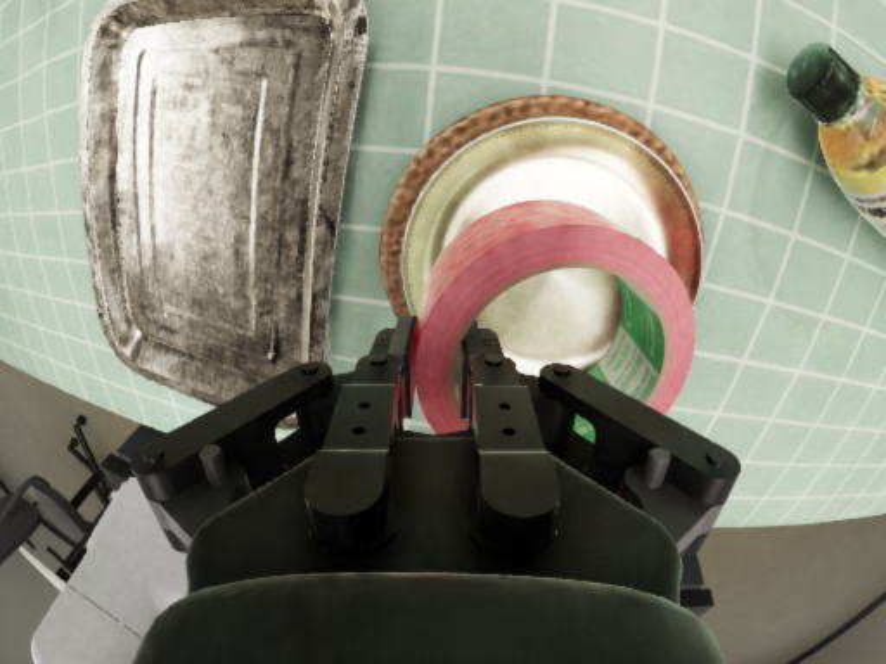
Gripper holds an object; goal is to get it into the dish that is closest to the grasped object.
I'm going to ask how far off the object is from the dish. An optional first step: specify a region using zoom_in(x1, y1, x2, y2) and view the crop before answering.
zoom_in(280, 0, 830, 550)
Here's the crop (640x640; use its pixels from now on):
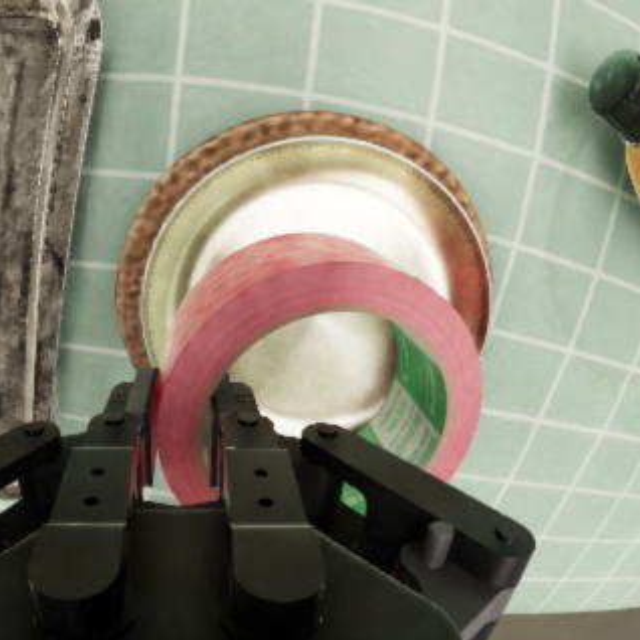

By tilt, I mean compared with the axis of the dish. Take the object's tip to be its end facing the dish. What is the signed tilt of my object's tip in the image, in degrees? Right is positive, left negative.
-9°

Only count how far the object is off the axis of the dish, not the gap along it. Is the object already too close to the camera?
No

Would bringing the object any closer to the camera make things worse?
No

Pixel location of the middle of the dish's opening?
(323, 326)

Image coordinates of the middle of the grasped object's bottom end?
(301, 371)

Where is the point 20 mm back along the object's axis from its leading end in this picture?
(314, 397)

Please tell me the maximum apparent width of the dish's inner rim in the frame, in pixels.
341

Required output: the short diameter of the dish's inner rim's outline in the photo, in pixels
322

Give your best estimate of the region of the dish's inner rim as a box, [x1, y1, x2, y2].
[147, 144, 487, 466]

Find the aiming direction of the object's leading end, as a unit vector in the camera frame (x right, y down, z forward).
[0.00, -0.46, 0.89]

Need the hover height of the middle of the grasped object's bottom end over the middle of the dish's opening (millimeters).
11

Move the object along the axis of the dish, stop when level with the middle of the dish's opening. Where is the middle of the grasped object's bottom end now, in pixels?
(300, 358)

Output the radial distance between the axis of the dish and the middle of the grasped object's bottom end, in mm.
16
